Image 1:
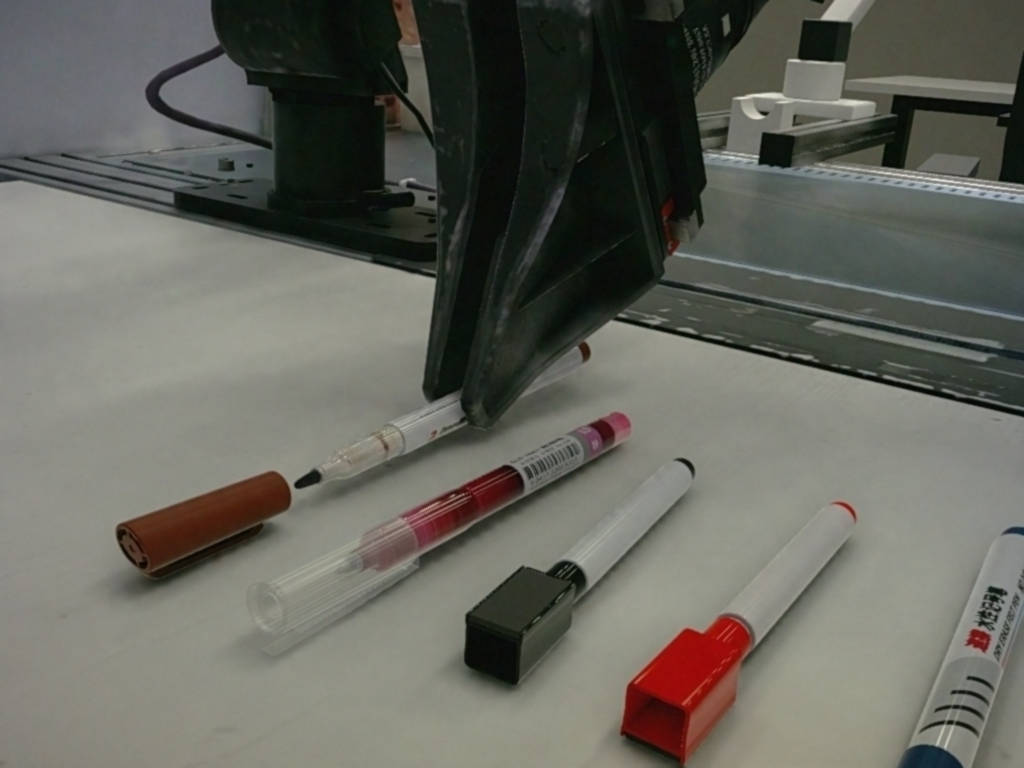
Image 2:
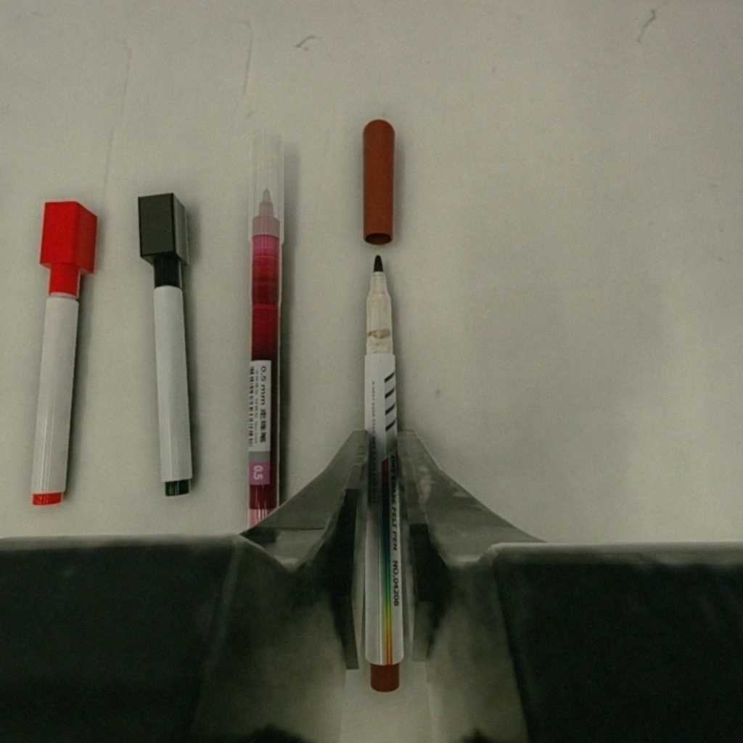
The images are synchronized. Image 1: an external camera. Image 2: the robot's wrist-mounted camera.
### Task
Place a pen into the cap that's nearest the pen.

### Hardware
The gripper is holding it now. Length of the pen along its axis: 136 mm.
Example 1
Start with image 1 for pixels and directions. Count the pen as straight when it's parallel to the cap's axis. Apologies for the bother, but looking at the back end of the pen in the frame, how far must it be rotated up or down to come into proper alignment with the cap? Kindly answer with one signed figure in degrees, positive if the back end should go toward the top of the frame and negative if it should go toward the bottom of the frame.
-3°
